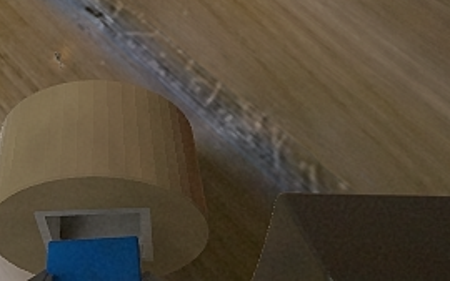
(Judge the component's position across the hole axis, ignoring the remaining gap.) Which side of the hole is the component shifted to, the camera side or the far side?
The camera side, 3.6 mm.

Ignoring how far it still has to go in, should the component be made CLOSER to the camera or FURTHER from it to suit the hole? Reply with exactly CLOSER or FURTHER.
FURTHER
